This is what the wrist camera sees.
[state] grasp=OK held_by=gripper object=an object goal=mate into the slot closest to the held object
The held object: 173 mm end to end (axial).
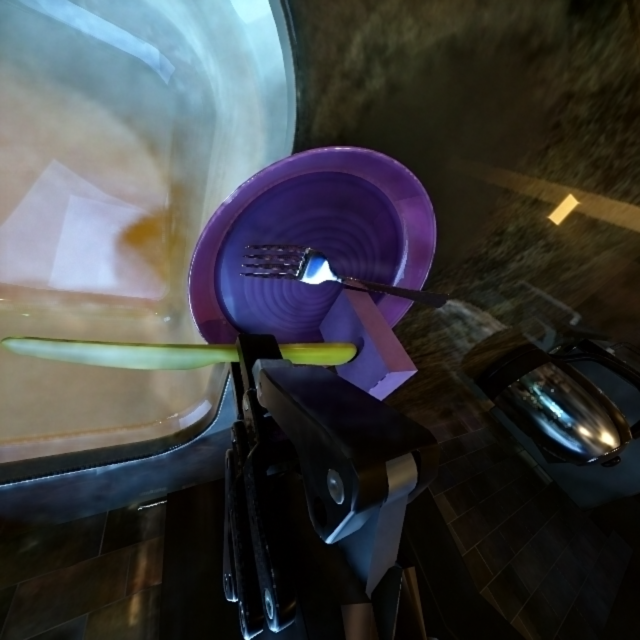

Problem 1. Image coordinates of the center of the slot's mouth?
(353, 349)
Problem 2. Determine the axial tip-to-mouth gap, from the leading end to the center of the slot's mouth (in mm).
1 mm
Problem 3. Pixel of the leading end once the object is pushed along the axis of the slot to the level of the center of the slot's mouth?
(355, 354)
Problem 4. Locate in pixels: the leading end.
(353, 354)
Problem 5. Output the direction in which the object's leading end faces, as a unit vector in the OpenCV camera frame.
[0.86, 0.08, 0.50]
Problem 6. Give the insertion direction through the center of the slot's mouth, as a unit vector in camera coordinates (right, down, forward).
[0.85, 0.07, 0.52]
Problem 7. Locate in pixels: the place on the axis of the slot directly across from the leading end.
(352, 349)
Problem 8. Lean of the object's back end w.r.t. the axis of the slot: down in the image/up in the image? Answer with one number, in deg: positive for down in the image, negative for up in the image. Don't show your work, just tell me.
-1
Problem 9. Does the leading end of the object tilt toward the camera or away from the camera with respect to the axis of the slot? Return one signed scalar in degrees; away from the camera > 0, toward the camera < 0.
-1
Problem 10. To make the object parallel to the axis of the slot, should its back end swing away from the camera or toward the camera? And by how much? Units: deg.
Toward, 1°
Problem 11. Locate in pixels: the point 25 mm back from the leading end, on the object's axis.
(325, 353)
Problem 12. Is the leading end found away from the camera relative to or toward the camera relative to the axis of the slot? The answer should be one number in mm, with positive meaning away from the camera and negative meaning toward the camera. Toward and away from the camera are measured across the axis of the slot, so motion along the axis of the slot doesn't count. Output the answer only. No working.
-2
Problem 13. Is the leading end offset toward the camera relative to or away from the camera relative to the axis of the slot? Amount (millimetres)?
Toward, 2 mm
